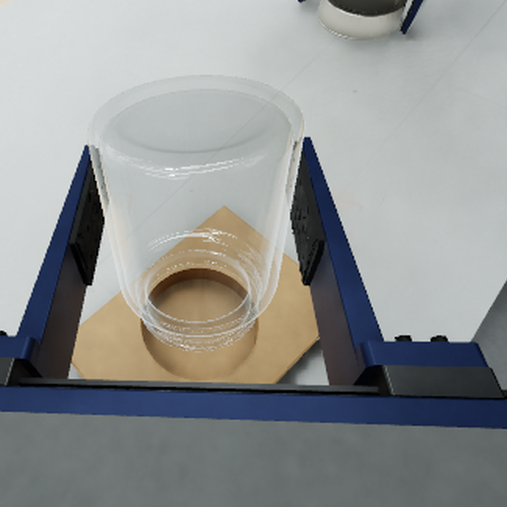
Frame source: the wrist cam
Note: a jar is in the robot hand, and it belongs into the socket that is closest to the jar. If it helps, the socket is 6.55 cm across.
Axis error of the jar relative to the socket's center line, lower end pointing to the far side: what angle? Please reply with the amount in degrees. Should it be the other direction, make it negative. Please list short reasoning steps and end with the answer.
If it were straight, the jar would be seen about 22° from end-on
It's seen about 40° from end-on
Its tail end leans 40 - 22 = 18° to the far side, so its lower end points to the near side
Answer: -18

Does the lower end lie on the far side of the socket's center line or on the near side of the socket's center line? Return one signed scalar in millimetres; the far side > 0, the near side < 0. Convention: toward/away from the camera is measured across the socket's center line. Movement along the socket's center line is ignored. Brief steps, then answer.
Lower end at (197, 302), socket at (198, 320)
Gap along the axis ≈ 20.3 mm
Pushed straight in, it lands at (198, 315)
Its miss has a component of 5.0 px to the far side
Scale that way ≈ 1.7 px/mm
Offset = 5.0 / 1.7 = 2.9 mm
Answer: 2.9

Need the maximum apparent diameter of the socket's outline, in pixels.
118

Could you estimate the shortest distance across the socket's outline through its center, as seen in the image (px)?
112

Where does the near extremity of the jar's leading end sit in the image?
(198, 352)

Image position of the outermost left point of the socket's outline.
(140, 320)

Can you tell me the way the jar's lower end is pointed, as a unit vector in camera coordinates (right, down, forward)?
[0.07, 0.73, 0.68]

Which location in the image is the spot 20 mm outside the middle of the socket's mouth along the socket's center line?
(198, 307)

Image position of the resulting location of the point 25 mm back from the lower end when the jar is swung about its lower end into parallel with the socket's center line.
(197, 282)

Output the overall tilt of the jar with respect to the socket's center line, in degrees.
18
